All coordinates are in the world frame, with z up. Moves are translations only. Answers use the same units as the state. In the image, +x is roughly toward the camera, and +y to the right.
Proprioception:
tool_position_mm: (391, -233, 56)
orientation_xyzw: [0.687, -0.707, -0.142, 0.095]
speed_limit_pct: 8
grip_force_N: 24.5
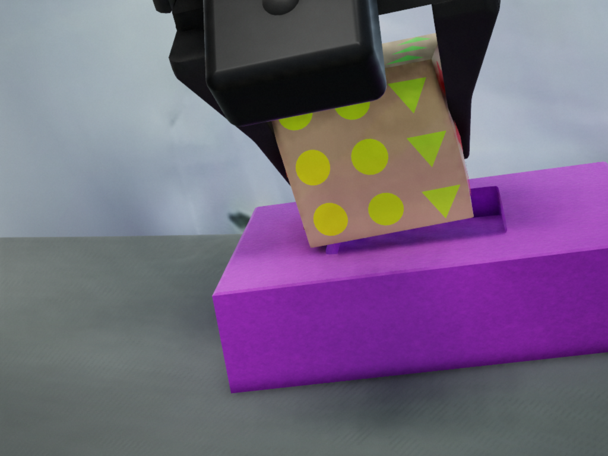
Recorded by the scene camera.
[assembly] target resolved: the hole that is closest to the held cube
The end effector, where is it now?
(391, -233, 56)
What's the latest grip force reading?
24.5 N
